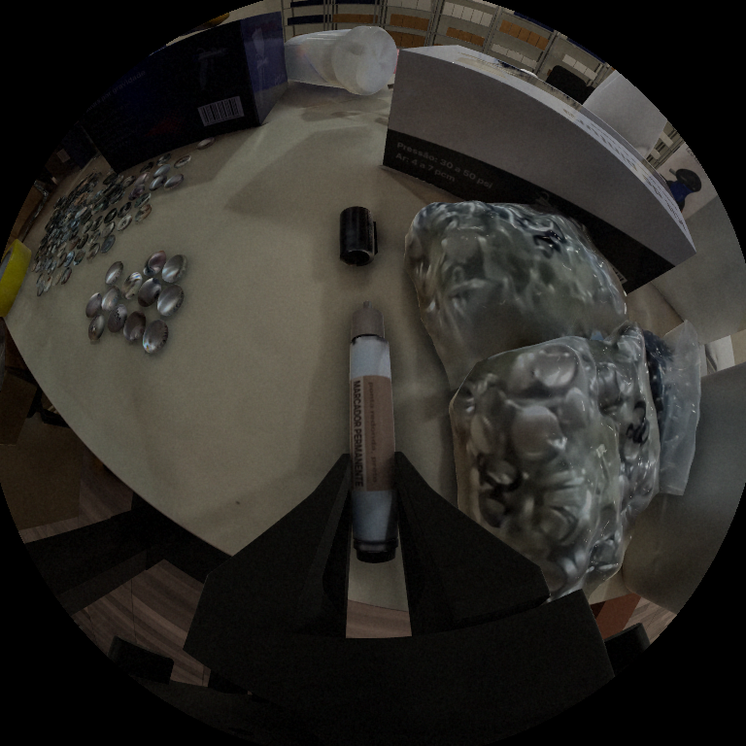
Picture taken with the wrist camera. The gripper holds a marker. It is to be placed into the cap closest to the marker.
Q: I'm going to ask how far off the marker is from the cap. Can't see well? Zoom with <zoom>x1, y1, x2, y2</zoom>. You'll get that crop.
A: <zoom>300, 220, 450, 370</zoom>
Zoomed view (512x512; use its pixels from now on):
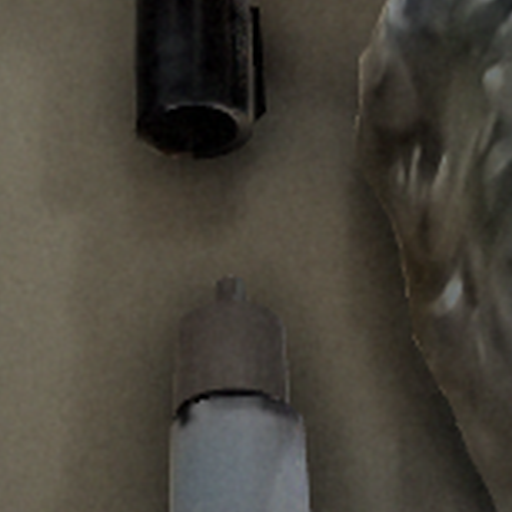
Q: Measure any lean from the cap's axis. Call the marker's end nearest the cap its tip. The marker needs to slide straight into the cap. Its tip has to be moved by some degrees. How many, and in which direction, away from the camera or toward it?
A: 10 degrees, toward the camera.
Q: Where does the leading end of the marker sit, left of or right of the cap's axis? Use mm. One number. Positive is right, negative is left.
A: 4.9
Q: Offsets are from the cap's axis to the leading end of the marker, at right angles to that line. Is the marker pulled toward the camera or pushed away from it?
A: pushed
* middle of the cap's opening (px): (194, 129)
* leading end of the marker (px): (229, 278)
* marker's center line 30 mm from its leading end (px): (234, 458)
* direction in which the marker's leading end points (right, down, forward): [-0.03, -0.94, 0.35]
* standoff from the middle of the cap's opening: 26.2 mm
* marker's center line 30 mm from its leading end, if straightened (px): (235, 471)
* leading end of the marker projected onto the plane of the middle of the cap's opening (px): (225, 135)
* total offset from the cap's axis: 5.3 mm
